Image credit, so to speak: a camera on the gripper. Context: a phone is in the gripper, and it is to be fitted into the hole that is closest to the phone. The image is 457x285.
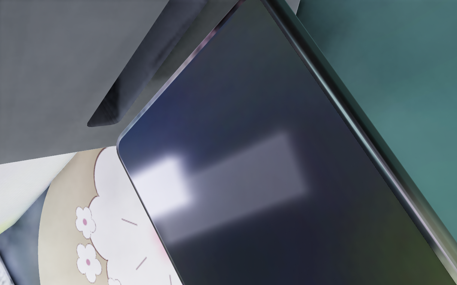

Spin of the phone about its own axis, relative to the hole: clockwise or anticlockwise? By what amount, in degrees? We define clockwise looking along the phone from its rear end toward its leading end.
Clockwise, 2°
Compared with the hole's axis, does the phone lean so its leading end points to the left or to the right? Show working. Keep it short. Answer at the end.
Leading end at (182, 73)
50 mm back along its center line: (271, 226)
If it were straight, that would be at (282, 219)
The difference has a component of 12.3 px to the left
At about 3.9 px/mm, that's 12.3 / 3.9 = 3.2 mm
Its rear end leans asin(3.2 / 50) = 4° that way, so its leading end points to the right
Answer: Right
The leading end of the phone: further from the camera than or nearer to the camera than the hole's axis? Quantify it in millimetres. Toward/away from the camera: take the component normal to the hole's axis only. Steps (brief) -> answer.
Leading end at (182, 73), hole at (155, 49)
Gap along the axis ≈ 13.6 mm
Pushed straight in, it lands at (158, 38)
Its miss has a component of 6.8 px nearer to the camera
Scale that way ≈ 1.86 px/mm
Offset = 6.8 / 1.86 = 3.7 mm
Answer: Nearer, 3.7 mm
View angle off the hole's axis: 58°
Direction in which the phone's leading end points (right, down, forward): [-0.49, -0.83, 0.27]
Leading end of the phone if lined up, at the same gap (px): (178, 83)
